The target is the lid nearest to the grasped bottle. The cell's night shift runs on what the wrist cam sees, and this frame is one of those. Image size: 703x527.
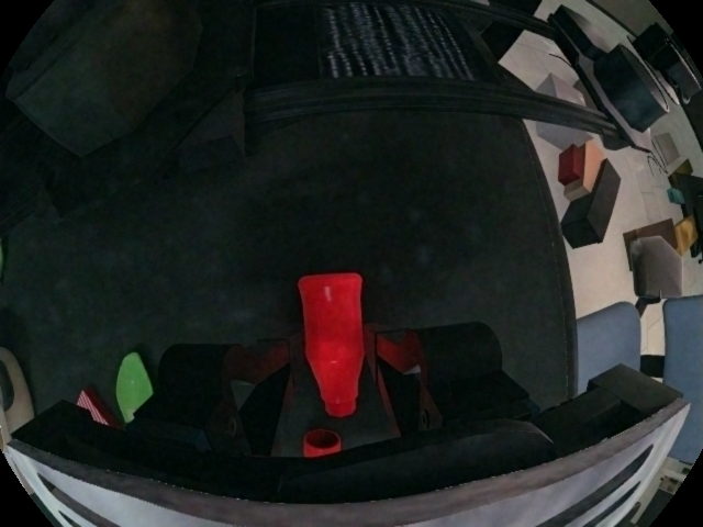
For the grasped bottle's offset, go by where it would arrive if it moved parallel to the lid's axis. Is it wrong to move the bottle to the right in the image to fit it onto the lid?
Yes

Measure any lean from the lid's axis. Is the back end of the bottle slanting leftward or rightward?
It slants leftward.

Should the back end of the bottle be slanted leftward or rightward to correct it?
It should be slanted rightward.
